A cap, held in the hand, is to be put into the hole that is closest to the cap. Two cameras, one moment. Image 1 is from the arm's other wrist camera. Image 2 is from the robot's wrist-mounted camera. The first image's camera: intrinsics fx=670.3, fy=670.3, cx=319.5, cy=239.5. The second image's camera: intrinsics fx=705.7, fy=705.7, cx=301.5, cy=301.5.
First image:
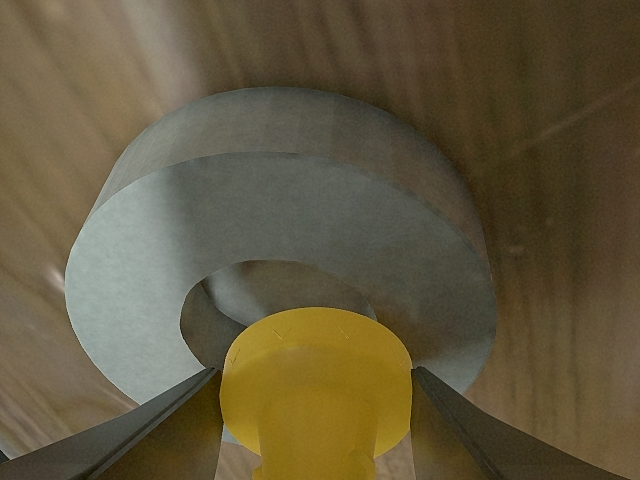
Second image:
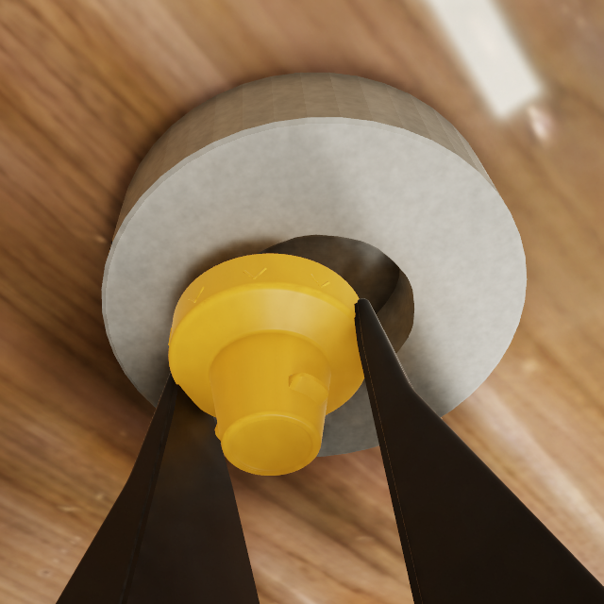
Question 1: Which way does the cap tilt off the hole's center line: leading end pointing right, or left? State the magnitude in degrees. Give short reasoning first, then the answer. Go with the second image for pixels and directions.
Leading end at (269, 330)
30 mm back along its center line: (271, 444)
If it were straight, that would be at (274, 438)
The difference has a component of 3.2 px left
At about 5.65 px/mm, that's 3.2 / 5.65 = 0.6 mm
Its back end leans asin(0.6 / 30) = 1° that way, so its leading end points right
So: 1° right

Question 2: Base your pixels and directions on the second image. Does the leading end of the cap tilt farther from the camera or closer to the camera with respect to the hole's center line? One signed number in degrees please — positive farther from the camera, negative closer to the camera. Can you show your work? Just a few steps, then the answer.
If it were straight, the cap would be seen about 39° from end-on
It's seen about 42° from end-on
Its back end leans 42 - 39 = 3° farther from the camera, so its leading end points closer to the camera
So: -3
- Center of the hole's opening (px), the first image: (279, 333)
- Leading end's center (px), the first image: (318, 374)
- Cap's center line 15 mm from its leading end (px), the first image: (316, 433)
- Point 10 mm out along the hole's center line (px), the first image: (274, 370)
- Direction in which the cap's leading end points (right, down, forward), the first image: [0.02, -0.61, 0.79]
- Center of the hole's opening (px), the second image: (316, 319)
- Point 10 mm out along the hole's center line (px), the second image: (320, 349)
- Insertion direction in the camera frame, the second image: [-0.06, -0.60, 0.80]
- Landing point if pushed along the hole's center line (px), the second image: (269, 313)
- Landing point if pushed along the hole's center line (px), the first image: (319, 353)

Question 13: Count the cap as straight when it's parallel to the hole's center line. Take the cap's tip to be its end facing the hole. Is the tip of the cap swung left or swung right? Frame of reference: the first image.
It's swung left.
